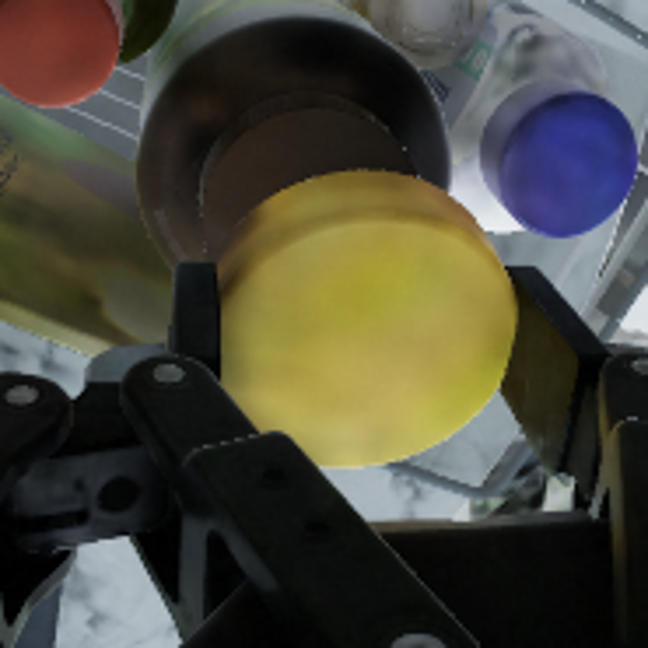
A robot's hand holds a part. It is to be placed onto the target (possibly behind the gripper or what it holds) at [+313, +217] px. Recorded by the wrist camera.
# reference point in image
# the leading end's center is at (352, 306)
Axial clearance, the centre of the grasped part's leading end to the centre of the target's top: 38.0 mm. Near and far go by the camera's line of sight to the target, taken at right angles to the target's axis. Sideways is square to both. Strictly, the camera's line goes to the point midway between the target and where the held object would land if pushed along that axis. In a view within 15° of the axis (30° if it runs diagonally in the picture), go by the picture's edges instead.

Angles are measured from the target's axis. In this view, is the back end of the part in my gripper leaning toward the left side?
Yes
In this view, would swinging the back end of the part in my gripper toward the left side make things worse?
Yes
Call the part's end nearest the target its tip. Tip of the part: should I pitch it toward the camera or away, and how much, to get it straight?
Away, 7.4°
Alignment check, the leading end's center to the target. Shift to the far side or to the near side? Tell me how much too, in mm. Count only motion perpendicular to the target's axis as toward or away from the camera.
3 mm to the near side
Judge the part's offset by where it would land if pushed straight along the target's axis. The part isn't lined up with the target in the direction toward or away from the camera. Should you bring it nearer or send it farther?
Nearer
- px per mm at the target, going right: 4.6
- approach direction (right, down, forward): [-0.04, -0.34, 0.94]
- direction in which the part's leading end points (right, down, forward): [-0.03, -0.47, 0.88]
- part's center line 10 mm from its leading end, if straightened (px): (362, 331)
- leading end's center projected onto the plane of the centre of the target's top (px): (321, 230)
